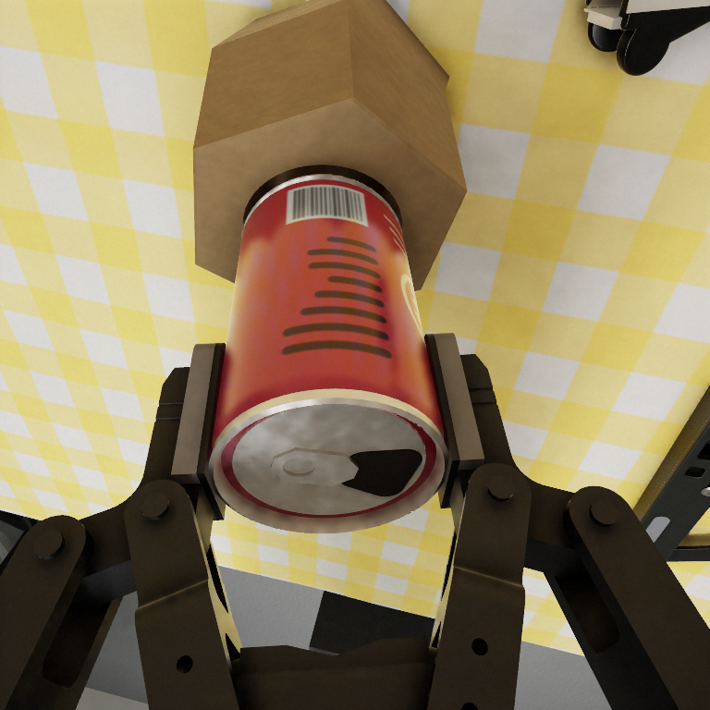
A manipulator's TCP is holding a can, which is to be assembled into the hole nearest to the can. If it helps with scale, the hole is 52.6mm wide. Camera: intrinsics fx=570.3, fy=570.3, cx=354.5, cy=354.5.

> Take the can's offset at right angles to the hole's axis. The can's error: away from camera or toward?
Toward the camera.

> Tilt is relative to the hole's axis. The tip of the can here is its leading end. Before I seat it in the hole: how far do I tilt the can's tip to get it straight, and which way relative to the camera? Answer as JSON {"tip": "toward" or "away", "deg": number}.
{"tip": "toward", "deg": 11}

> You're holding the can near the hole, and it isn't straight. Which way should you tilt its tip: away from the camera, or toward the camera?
toward
